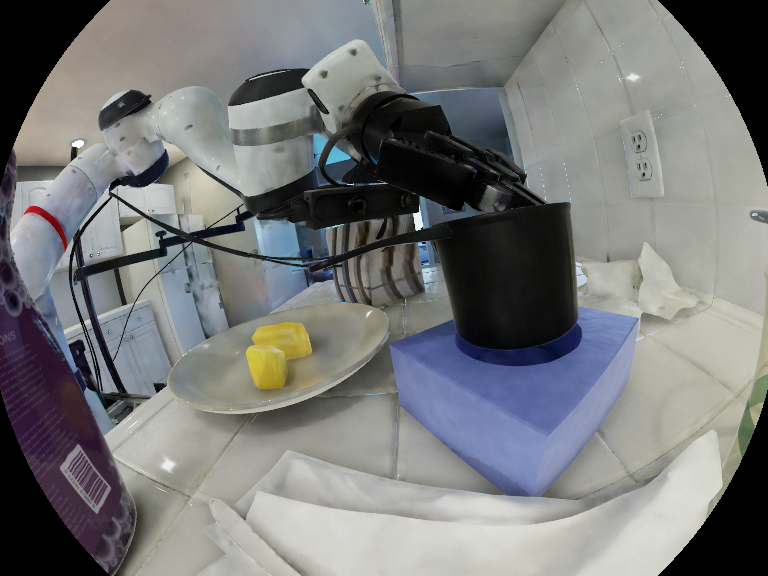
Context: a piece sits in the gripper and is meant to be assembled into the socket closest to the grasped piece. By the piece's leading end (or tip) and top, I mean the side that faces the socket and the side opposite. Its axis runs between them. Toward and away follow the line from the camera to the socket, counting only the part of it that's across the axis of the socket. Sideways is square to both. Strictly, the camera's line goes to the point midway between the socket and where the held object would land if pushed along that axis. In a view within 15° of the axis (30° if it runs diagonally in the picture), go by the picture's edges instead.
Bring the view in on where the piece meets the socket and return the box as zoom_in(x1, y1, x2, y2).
zoom_in(340, 100, 630, 390)
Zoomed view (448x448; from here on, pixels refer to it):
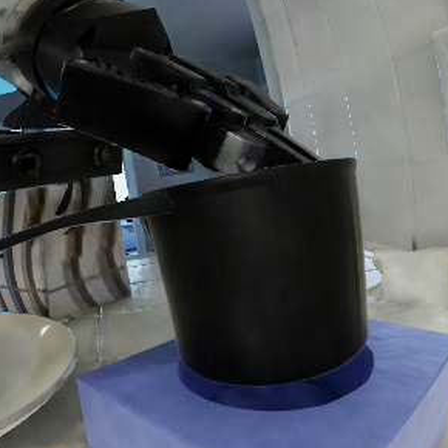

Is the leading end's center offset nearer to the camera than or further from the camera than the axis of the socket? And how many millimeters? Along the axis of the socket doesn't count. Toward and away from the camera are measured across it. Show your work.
Leading end at (275, 350), socket at (276, 358)
Gap along the axis ≈ 3.2 mm
Pushed straight in, it lands at (275, 358)
Its miss has a component of 0.5 px further from the camera
Scale that way ≈ 1.14 px/mm
Offset = 0.5 / 1.14 = 0.4 mm
Final answer: 0.4 mm further

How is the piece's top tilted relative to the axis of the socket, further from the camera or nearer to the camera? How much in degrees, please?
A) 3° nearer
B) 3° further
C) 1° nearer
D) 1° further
B

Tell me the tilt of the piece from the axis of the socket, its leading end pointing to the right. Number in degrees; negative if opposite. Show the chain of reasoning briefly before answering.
Leading end at (275, 350)
50 mm back along its center line: (255, 210)
If it were straight, that would be at (266, 210)
The difference has a component of 11.0 px to the left
At about 2.87 px/mm, that's 11.0 / 2.87 = 3.8 mm
Its top leans asin(3.8 / 50) = 4° that way, so its leading end points to the right
Final answer: 4
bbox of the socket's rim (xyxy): [177, 324, 374, 411]
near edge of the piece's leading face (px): (274, 390)
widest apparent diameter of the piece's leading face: 180 px
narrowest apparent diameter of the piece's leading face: 66 px
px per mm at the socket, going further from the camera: 1.1
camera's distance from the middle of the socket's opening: 15.9 cm
